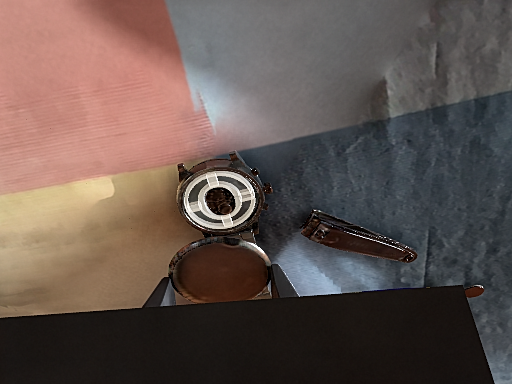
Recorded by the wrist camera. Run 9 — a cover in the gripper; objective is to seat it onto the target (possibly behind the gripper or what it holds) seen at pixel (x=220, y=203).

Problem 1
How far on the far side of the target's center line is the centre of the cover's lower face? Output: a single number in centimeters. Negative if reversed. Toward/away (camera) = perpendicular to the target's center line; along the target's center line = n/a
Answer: -1.0
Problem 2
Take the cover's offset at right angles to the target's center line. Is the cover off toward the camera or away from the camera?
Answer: toward the camera
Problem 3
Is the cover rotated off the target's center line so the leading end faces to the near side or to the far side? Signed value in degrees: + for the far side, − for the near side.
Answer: -1
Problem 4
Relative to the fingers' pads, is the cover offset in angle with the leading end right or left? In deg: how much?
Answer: Can't tell exactly from this view: probably between 21 deg left and 15 deg right. I'd look again from closer, or from another side.
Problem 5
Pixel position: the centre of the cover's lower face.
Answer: (220, 272)
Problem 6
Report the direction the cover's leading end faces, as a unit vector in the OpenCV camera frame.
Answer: [-0.07, -0.61, 0.79]
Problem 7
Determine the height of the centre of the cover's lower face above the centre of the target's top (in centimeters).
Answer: 5.6
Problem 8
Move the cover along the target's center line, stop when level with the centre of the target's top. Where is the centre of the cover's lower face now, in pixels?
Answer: (219, 186)
